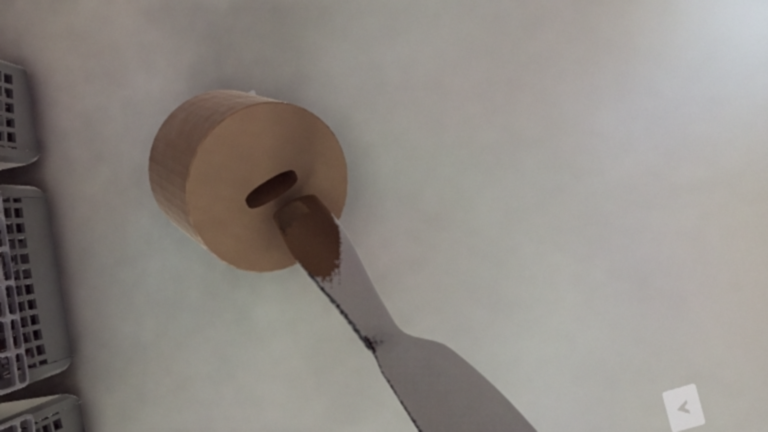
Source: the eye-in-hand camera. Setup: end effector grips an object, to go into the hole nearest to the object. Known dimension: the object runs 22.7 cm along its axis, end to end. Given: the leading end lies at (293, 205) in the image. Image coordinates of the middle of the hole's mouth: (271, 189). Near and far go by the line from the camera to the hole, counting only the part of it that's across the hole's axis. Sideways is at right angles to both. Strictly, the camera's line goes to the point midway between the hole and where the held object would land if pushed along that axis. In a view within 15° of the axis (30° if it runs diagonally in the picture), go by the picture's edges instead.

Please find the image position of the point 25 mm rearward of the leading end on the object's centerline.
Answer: (308, 227)
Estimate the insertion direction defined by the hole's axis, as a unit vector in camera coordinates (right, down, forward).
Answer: [-0.51, -0.22, 0.83]
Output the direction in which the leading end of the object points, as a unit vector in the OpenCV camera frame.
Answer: [-0.31, -0.31, 0.90]
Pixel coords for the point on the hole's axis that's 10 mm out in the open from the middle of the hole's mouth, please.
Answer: (282, 194)
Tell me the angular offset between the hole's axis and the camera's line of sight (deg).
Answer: 25
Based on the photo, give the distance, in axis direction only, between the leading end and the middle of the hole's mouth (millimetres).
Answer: 3.5
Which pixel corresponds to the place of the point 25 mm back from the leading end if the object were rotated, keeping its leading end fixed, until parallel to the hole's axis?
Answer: (323, 220)
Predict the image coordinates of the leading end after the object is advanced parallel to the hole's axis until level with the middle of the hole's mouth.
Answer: (289, 204)
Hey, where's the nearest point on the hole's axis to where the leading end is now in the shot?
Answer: (275, 191)
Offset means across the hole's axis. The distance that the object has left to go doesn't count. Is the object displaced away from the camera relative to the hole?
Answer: Yes
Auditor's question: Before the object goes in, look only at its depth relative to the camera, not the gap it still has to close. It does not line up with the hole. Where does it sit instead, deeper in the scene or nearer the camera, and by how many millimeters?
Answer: Deeper in the scene, 9.4 mm
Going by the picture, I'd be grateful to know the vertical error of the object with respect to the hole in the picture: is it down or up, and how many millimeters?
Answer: Down, 2.0 mm
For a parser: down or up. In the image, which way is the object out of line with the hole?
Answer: down
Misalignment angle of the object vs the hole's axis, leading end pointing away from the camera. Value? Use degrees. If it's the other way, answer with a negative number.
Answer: 9
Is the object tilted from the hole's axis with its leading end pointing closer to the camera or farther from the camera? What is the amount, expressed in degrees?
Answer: 9° farther
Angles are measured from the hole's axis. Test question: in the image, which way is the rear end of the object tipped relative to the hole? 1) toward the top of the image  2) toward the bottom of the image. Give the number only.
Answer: 2
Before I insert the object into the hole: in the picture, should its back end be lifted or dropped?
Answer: Lifted
